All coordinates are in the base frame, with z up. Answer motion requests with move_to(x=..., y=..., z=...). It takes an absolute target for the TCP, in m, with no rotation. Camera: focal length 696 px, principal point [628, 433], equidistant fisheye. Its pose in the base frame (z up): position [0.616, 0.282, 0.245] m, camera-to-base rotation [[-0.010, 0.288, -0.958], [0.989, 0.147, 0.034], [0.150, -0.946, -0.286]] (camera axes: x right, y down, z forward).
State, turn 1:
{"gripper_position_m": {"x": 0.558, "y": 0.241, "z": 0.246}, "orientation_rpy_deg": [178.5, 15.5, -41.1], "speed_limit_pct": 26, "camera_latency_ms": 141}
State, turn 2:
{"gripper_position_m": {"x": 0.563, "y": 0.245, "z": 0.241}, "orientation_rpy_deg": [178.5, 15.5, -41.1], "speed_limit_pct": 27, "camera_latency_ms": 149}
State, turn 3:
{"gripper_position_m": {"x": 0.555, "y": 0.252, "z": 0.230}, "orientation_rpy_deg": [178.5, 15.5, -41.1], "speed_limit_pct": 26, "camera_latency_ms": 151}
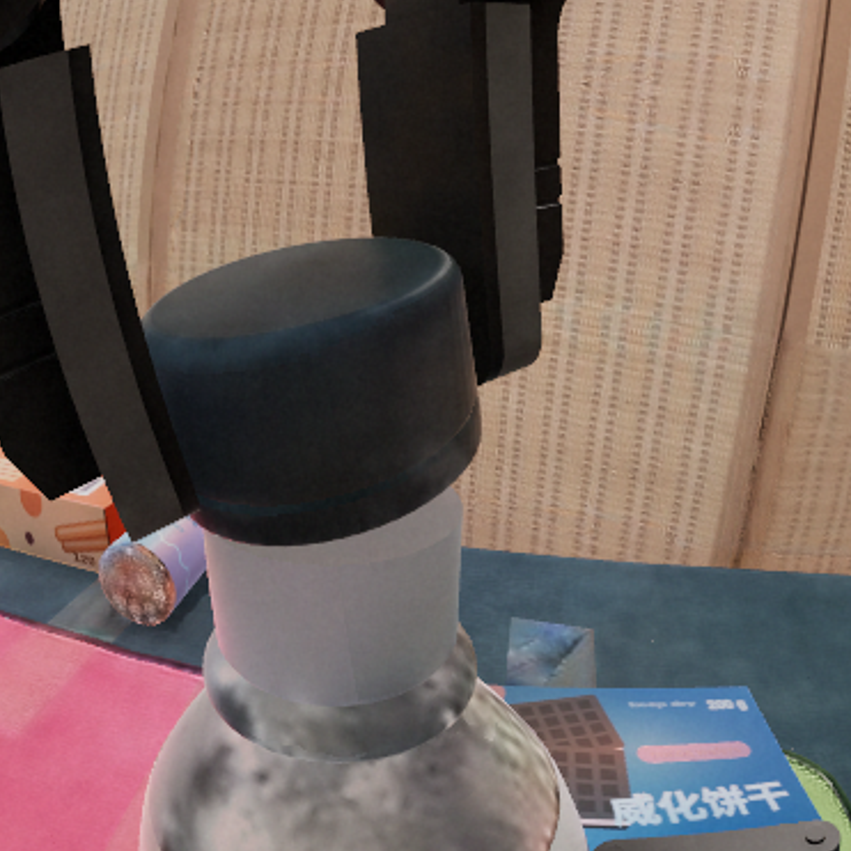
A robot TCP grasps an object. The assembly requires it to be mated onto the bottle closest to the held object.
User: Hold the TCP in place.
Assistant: move_to(x=0.555, y=0.252, z=0.230)

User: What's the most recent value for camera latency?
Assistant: 151 ms

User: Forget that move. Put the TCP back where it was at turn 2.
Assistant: move_to(x=0.563, y=0.245, z=0.241)
